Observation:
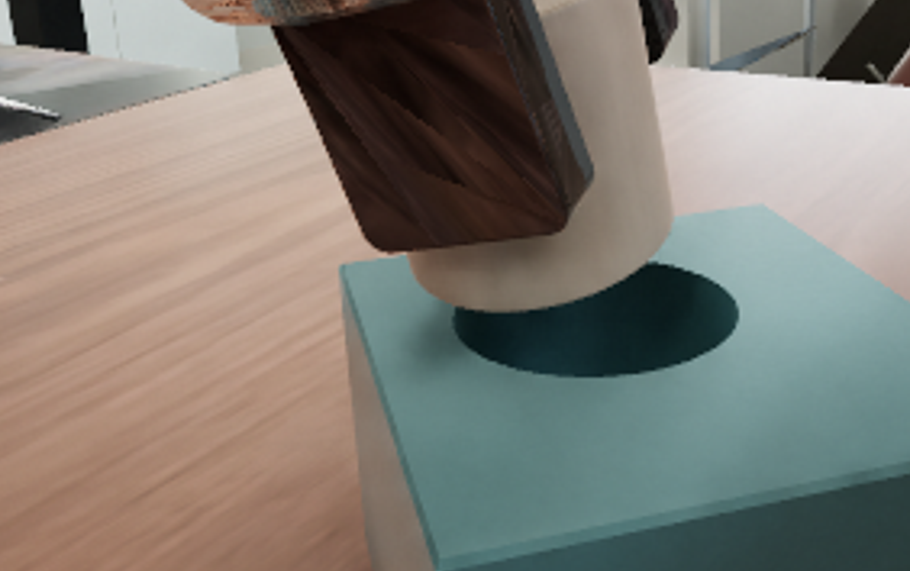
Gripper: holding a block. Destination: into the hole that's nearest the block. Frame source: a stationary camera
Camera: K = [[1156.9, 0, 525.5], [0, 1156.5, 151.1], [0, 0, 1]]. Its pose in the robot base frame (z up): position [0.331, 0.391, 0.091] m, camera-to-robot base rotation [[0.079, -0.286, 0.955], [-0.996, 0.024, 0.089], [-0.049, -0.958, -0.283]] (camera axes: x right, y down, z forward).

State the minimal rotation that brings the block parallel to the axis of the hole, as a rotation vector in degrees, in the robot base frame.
[8, 11, 0]

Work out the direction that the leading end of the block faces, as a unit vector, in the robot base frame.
[0.20, -0.14, -0.97]

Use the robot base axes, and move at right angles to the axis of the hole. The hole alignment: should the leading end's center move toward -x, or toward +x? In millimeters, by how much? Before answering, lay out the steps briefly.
Move to the right ≈ 5.4 mm, along [0.06, -1.00, 0.00]
Move away from the viewer ≈ -2.0 mm, along [1.00, 0.06, 0.00]
x: 5.4 × 0.06 + -2.0 × 1.0 = -1.7 mm
Answer: 1.7 mm -x

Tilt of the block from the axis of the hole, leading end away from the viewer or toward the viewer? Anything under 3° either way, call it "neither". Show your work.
If it were straight, the block would be seen about 69° from end-on
It's seen about 59° from end-on
Its rear end leans 69 - 59 = 10° toward the viewer, so its leading end points away from the viewer
Answer: away

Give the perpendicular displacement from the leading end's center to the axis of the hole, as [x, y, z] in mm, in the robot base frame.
[-1.7, -5.5, 0.0]

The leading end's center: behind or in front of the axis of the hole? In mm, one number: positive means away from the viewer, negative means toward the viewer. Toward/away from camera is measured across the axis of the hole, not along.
2.0

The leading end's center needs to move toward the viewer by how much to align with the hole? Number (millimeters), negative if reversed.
2.0

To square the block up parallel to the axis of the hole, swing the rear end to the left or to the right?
right

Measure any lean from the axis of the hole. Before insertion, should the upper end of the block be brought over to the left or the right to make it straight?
right

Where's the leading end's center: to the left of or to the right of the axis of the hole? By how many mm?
5.4 mm left

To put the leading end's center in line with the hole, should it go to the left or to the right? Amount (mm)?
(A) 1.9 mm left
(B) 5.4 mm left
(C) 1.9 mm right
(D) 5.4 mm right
D
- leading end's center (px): (541, 234)
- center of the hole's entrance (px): (594, 311)
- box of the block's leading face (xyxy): [411, 167, 674, 314]
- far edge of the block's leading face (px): (537, 170)
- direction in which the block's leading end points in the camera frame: [0.21, 0.87, 0.45]
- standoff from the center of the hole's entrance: 8.3 mm
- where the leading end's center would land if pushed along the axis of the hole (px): (544, 305)
